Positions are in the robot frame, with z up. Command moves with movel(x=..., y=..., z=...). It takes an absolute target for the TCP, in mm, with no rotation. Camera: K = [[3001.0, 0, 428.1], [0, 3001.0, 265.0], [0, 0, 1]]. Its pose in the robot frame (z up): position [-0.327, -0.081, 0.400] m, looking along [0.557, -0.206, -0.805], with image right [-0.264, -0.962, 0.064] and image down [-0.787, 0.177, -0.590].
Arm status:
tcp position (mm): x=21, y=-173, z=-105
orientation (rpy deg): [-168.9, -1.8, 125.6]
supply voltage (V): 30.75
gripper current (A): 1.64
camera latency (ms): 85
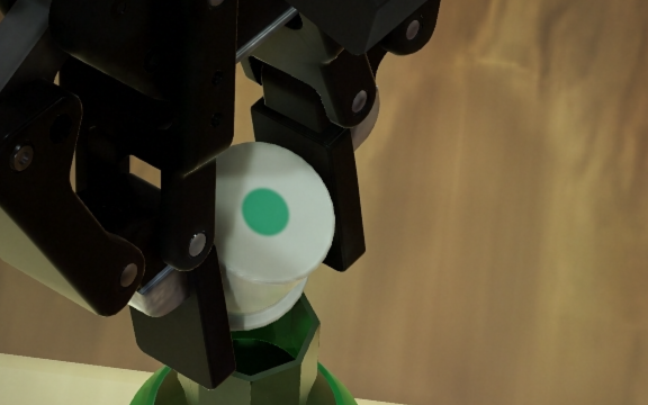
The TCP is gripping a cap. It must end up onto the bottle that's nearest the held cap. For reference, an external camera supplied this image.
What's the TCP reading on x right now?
21 mm
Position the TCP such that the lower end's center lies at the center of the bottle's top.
movel(x=10, y=-175, z=-117)
